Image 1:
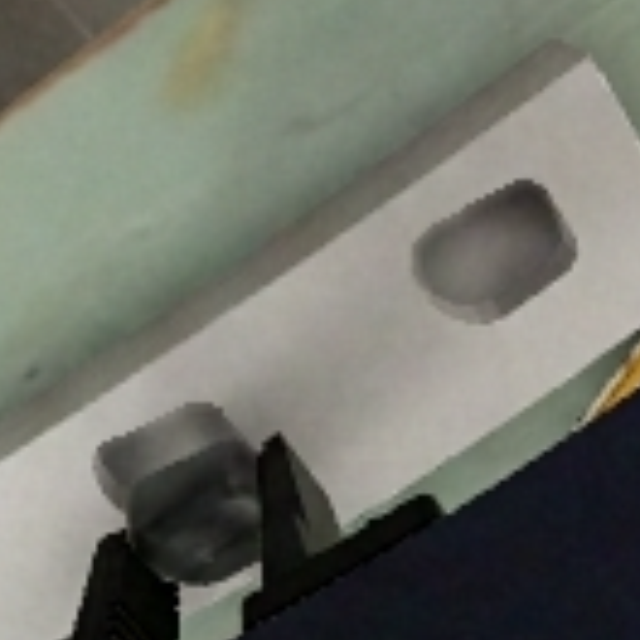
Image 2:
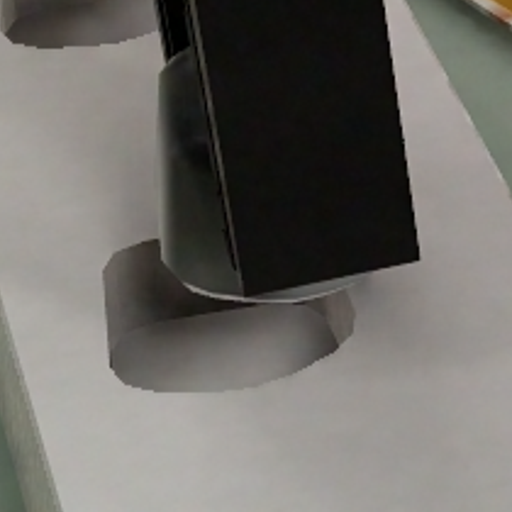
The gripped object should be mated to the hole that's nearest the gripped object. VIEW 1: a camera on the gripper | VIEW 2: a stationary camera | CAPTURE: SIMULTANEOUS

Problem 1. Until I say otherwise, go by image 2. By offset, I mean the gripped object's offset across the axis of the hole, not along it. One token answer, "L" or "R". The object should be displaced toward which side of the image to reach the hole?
L

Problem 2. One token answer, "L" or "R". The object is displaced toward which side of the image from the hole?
R

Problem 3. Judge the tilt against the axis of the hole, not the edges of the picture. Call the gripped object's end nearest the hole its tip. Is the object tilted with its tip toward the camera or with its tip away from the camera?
It's tilted 2° with its tip toward the camera.

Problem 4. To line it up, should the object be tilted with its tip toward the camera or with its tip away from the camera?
Tilt it 2° with its tip away from the camera.

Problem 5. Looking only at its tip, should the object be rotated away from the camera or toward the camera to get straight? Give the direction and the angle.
Away from the camera, 2°

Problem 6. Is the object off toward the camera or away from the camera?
away from the camera

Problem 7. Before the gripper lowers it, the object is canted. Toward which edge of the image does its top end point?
Right

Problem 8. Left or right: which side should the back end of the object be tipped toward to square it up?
Left

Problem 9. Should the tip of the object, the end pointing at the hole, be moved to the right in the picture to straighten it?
Yes
